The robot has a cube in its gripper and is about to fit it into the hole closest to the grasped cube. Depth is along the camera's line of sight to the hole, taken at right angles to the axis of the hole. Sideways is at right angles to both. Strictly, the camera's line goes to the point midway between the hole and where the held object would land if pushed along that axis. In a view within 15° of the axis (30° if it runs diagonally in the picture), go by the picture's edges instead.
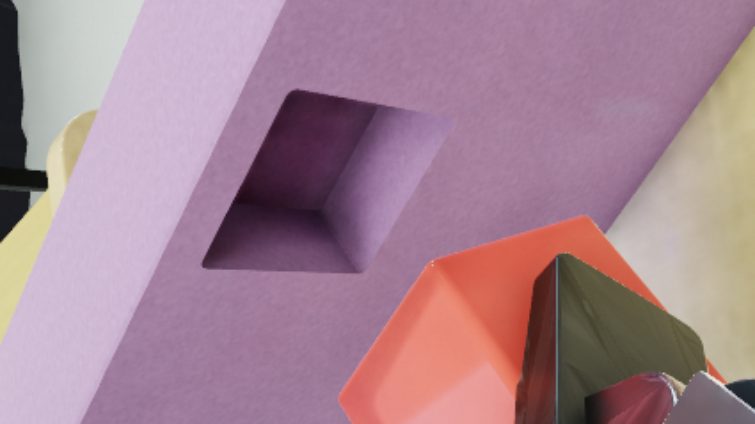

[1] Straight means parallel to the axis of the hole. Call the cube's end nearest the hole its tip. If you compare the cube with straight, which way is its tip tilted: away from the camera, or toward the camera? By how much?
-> Toward the camera, 13 degrees
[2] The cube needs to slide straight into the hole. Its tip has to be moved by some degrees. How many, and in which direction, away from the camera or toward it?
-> 13 degrees, away from the camera.
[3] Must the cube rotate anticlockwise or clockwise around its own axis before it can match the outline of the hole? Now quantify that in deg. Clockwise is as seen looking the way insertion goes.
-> clockwise, 11°
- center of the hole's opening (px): (331, 191)
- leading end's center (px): (460, 303)
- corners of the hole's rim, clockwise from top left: (290, 87), (457, 118), (363, 274), (198, 268)
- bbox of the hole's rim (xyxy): [198, 87, 457, 274]
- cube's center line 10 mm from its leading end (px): (505, 365)
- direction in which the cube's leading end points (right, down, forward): [-0.54, -0.72, 0.45]
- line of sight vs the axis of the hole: 49°
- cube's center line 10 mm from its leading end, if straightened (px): (502, 359)
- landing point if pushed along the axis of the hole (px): (360, 171)
